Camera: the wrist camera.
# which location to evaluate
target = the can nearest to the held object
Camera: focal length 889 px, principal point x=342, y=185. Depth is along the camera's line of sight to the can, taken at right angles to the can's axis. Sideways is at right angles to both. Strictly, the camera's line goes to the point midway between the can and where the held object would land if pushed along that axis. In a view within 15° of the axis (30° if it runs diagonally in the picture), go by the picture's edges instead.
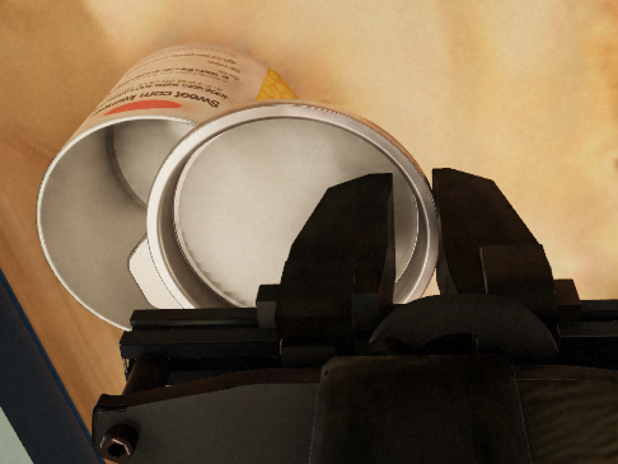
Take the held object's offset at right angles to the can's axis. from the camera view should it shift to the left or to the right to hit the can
to the left
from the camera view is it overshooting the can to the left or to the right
to the right
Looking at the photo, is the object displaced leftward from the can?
No
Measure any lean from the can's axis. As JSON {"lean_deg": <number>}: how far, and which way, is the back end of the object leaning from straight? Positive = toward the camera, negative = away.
{"lean_deg": -2}
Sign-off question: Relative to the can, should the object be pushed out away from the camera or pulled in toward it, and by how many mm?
Out away from the camera, 18.9 mm
